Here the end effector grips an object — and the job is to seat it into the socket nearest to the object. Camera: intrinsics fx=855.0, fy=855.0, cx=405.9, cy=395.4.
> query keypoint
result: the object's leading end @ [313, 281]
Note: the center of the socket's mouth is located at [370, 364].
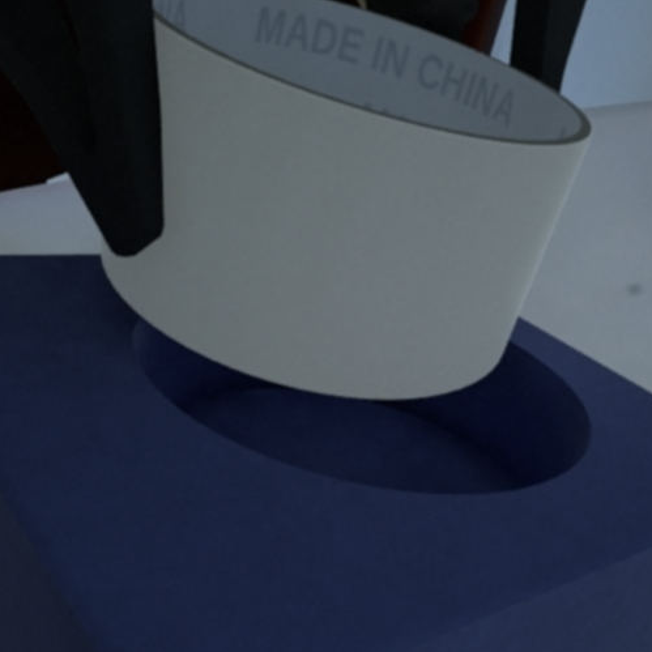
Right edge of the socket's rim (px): [587, 413]
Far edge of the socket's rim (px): [379, 291]
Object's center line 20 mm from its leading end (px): [338, 187]
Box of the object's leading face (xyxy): [102, 193, 504, 400]
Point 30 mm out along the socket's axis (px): [409, 203]
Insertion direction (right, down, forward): [-0.23, 0.88, 0.42]
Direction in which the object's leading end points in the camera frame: [-0.28, 0.81, 0.52]
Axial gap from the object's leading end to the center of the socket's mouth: 5.7 mm
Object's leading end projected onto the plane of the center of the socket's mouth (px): [308, 307]
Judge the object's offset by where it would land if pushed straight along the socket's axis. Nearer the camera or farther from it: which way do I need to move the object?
Nearer the camera.
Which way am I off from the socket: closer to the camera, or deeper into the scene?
Deeper into the scene.
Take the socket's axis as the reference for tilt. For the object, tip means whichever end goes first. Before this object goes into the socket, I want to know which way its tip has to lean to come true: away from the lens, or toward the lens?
Toward the lens
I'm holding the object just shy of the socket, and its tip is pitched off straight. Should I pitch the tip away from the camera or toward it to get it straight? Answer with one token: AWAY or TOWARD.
TOWARD
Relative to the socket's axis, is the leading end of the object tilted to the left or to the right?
Left
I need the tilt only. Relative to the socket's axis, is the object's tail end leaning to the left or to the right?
Right
